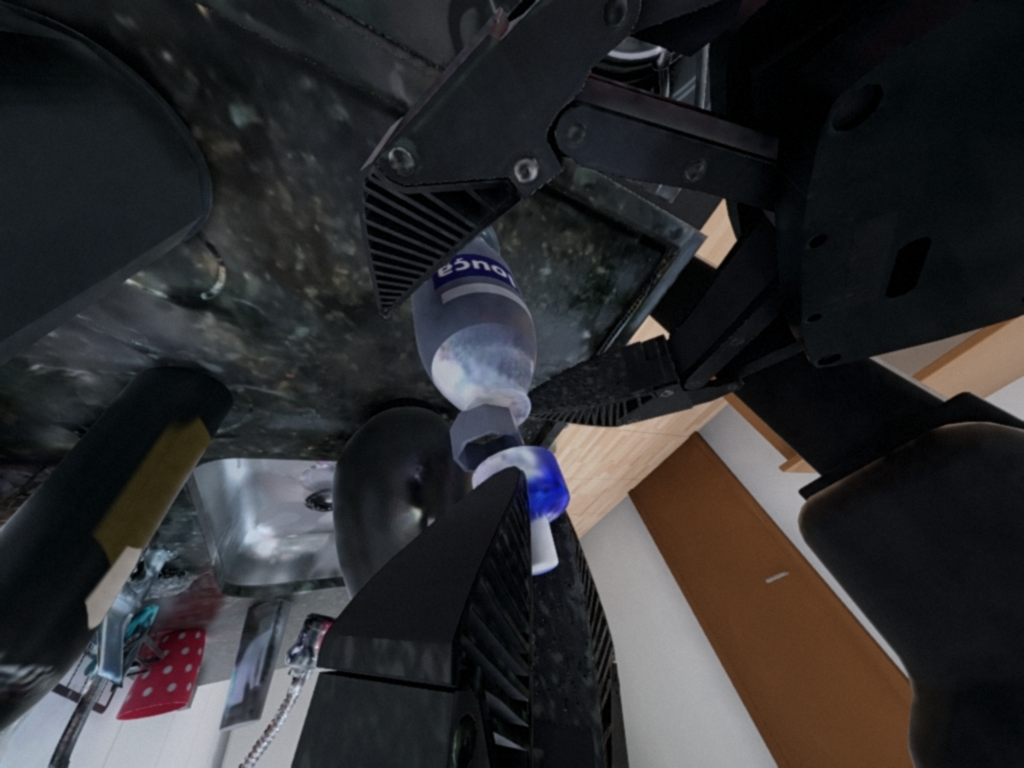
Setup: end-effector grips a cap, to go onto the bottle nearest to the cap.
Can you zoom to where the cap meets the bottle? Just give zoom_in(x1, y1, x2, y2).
zoom_in(410, 410, 640, 640)
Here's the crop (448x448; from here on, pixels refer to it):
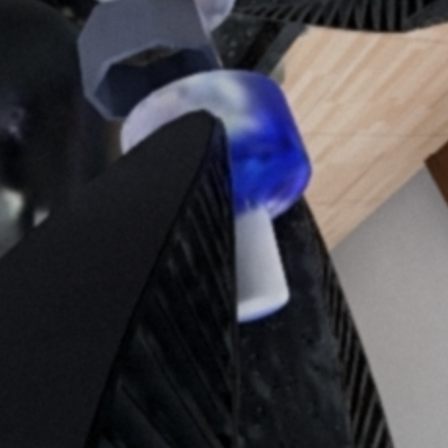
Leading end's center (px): [204, 120]
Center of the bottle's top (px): [156, 84]
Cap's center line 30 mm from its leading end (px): [254, 302]
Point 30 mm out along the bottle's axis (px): [197, 260]
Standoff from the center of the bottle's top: 5 mm
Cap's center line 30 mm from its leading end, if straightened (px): [255, 302]
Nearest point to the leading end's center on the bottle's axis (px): [162, 110]
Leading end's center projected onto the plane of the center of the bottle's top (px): [196, 95]
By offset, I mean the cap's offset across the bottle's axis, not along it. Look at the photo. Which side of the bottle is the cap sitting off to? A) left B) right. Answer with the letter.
B
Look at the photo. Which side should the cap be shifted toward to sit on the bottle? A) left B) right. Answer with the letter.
A
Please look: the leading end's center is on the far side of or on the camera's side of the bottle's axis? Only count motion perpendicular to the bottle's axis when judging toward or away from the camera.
Far side
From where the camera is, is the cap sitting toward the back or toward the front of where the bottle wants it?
back
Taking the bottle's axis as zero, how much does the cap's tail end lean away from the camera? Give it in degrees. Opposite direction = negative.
0
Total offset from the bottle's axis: 10 mm
